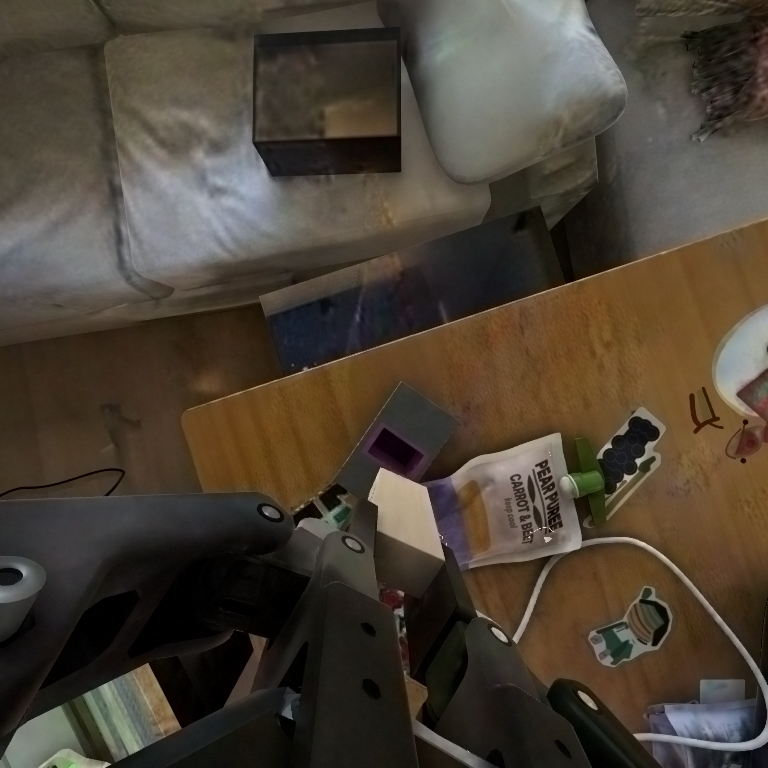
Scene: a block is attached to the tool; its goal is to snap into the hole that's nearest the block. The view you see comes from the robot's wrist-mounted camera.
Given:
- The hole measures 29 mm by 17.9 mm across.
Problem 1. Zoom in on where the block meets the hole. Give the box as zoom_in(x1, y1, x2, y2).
zoom_in(300, 410, 510, 620)
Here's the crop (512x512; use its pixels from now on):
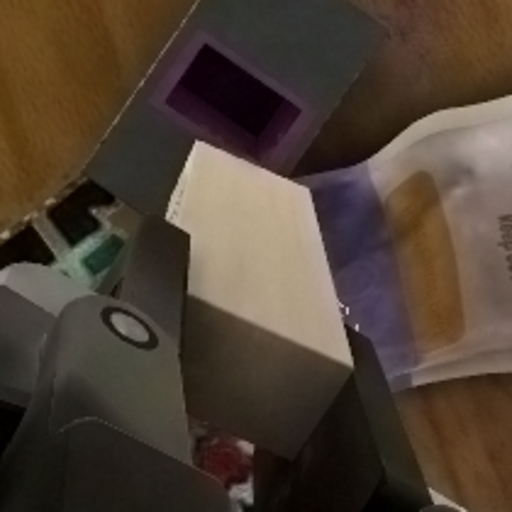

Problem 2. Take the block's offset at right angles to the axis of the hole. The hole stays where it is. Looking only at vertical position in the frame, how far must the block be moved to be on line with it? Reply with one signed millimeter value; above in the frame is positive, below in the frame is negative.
+10.2 mm

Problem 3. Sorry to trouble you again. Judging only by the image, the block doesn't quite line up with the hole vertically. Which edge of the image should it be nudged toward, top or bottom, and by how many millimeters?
Top, 10.2 mm

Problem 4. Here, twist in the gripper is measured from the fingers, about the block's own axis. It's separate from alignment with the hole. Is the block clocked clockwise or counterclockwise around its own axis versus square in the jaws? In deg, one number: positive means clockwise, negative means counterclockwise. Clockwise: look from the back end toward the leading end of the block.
-8

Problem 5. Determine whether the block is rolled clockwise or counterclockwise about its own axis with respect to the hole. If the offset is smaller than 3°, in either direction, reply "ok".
counterclockwise

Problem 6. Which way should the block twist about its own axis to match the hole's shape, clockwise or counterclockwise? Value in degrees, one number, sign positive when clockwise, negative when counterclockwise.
11
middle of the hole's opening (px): [232, 106]
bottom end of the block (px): [239, 194]
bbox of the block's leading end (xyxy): [169, 138, 310, 250]
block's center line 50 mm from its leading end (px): [238, 294]
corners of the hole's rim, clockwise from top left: [204, 42], [302, 110], [261, 170], [163, 102]
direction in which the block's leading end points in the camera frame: [0.04, -0.01, 1.00]

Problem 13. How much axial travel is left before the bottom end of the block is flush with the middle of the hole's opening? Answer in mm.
Can't tell exactly when looking along the axis: about 29 to 53 mm. A look from the side would settle it.
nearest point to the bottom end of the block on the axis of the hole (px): [232, 144]
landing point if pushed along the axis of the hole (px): [238, 147]
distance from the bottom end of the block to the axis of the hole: 10.3 mm
